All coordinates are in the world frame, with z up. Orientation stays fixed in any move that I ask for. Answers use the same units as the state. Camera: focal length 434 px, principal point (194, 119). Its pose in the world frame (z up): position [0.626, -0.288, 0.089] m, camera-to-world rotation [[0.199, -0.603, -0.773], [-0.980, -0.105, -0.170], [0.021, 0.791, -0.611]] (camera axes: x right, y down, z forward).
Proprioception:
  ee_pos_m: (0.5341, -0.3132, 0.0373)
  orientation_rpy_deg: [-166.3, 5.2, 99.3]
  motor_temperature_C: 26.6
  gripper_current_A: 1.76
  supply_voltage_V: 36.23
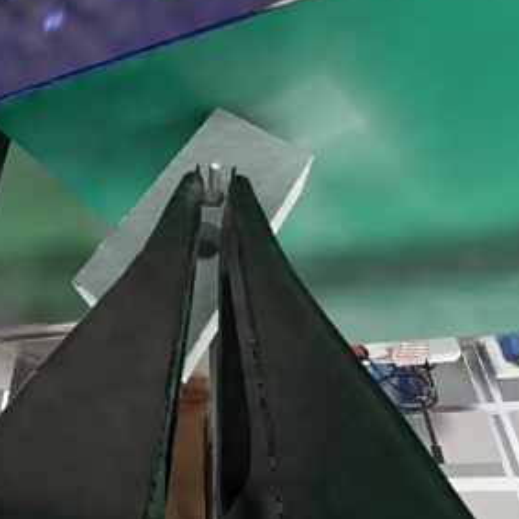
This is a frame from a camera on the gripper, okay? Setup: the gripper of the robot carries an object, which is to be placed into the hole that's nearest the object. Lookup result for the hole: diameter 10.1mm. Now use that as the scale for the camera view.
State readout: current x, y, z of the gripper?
(0.5341, -0.3132, 0.0373)
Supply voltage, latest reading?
36.23 V
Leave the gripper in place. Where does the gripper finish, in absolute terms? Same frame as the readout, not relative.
(0.5341, -0.3132, 0.0373)
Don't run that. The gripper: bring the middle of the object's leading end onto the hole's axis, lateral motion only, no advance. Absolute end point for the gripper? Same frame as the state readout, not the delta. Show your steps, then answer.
Now at (0.5341, -0.3132, 0.0373)
Move by (-0.0006, 0.0024, 0.0016)
x: 0.5341 - 0.0006 = 0.5335
y: -0.3132 + 0.0024 = -0.3108
z: 0.0373 + 0.0016 = 0.0389
Answer: (0.5335, -0.3108, 0.0389)
